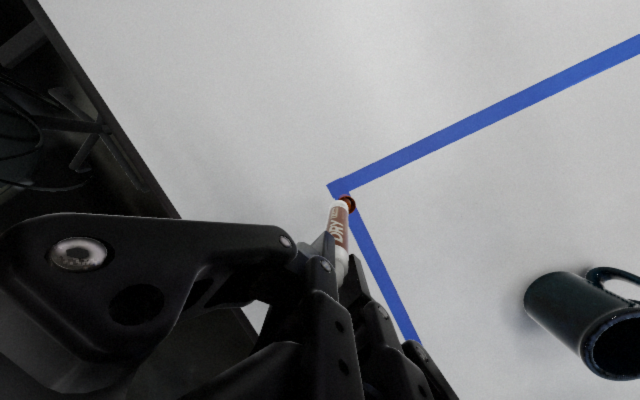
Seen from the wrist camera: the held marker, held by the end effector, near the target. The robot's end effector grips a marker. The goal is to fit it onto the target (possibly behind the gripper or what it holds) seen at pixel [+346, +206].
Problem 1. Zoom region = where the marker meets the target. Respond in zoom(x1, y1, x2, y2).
zoom(280, 140, 380, 240)
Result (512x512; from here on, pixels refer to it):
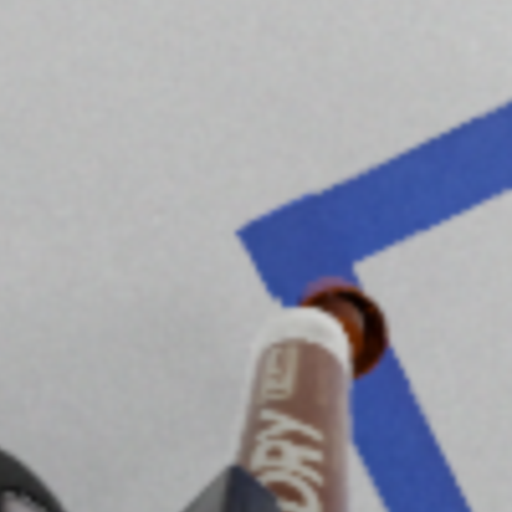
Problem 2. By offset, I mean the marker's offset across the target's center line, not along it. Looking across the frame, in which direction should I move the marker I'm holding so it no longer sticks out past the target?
To the right.
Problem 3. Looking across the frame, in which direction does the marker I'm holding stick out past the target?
To the left.
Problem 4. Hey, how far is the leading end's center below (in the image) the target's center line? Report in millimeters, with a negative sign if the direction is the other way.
0
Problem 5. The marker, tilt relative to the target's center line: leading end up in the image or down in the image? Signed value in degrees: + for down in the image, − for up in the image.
-6
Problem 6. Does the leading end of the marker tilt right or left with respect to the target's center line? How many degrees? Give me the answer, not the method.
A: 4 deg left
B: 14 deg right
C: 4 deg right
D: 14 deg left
C
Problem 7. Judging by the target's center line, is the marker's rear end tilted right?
No
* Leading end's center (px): (301, 352)
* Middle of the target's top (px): (340, 342)
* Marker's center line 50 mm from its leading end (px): (287, 476)
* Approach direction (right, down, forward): [0.05, -0.22, 0.97]
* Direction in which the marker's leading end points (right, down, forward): [0.12, -0.31, 0.94]
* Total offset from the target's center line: 8 mm
